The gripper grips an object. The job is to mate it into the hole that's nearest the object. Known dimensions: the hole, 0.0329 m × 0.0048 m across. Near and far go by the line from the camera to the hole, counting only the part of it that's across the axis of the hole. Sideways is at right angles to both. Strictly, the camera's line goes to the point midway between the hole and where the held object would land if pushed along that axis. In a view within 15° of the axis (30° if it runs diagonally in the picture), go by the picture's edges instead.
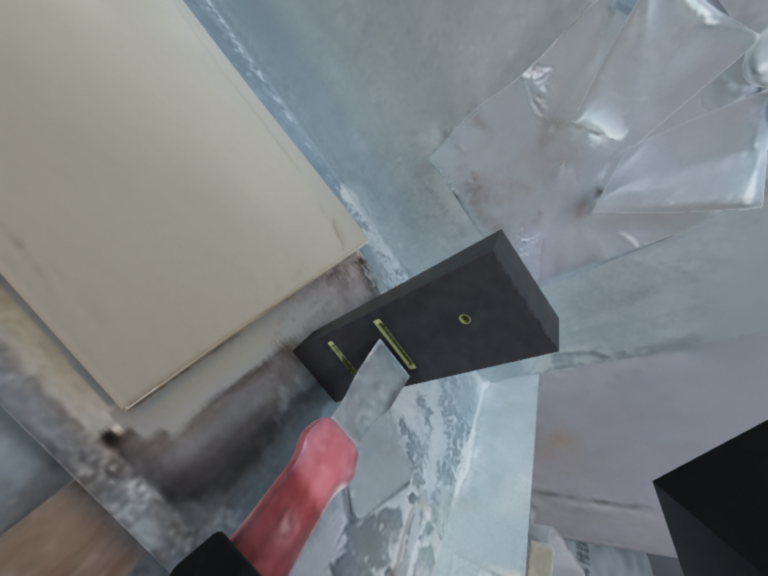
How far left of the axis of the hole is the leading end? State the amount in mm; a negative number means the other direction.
-4.0
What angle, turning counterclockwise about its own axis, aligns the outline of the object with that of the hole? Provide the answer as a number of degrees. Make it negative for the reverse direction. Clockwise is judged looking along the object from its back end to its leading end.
-3
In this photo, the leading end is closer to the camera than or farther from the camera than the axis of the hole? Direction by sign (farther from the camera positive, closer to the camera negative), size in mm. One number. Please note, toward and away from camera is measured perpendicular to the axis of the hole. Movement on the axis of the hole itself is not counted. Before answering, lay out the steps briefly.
Leading end at (394, 357), hole at (395, 344)
Gap along the axis ≈ 5.5 mm
Pushed straight in, it lands at (398, 351)
Its miss has a component of 3.3 px farther from the camera
Scale that way ≈ 1.11 px/mm
Offset = 3.3 / 1.11 = 3.0 mm
So: 3.0
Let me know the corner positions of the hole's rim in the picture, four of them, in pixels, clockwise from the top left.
(376, 324), (381, 322), (413, 364), (407, 366)
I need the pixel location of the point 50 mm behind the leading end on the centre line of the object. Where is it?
(348, 427)
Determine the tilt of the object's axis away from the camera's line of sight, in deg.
50 degrees
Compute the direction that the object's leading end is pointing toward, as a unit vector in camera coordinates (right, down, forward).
[0.46, -0.47, 0.75]
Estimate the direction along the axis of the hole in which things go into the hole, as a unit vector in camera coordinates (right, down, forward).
[0.45, -0.48, 0.76]
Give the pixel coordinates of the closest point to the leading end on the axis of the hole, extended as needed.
(391, 350)
